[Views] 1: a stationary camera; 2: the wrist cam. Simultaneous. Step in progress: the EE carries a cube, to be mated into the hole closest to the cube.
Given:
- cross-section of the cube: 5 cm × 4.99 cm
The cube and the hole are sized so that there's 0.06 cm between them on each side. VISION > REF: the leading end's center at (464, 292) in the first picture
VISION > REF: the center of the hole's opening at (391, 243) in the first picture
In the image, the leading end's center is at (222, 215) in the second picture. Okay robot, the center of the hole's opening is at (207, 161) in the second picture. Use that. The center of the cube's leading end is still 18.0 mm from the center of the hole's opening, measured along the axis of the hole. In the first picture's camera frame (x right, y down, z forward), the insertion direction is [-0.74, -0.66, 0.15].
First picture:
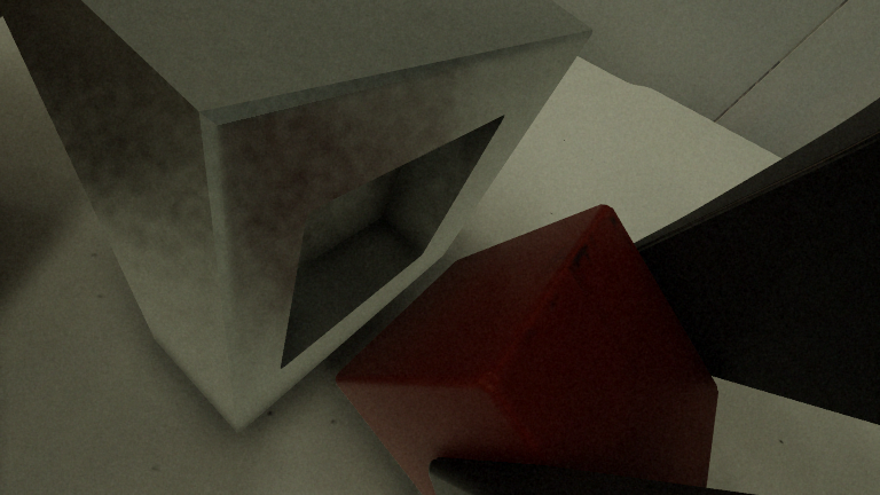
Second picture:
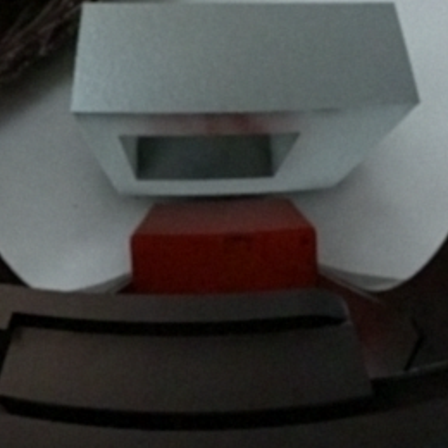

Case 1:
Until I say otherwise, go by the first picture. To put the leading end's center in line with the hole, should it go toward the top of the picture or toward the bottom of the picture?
down

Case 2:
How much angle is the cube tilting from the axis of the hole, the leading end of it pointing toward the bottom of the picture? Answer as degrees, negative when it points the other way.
-12.8

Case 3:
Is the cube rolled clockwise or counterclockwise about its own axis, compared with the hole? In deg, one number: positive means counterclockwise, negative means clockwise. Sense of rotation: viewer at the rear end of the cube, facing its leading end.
3.8

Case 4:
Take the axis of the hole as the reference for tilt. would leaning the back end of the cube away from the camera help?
no

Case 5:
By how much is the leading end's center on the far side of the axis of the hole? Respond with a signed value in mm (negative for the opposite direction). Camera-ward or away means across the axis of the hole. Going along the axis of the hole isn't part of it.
3

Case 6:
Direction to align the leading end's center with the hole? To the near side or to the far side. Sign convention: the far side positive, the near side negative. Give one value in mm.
-3
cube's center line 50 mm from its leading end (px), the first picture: (582, 465)
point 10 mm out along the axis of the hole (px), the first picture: (426, 275)
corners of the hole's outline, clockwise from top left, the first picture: (307, 212), (506, 113), (422, 254), (279, 370)
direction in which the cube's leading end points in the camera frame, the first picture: [-0.56, -0.82, -0.14]
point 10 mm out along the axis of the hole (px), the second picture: (208, 190)
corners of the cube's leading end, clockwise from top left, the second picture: (152, 202), (290, 197), (317, 227), (128, 235)
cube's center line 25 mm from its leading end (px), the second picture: (225, 288)
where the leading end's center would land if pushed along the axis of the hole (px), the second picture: (219, 161)
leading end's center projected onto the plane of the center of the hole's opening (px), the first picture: (402, 236)

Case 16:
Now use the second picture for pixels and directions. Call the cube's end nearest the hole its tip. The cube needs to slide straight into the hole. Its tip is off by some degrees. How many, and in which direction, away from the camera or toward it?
21.9 degrees, toward the camera.

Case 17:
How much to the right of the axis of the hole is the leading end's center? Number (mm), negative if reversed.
4
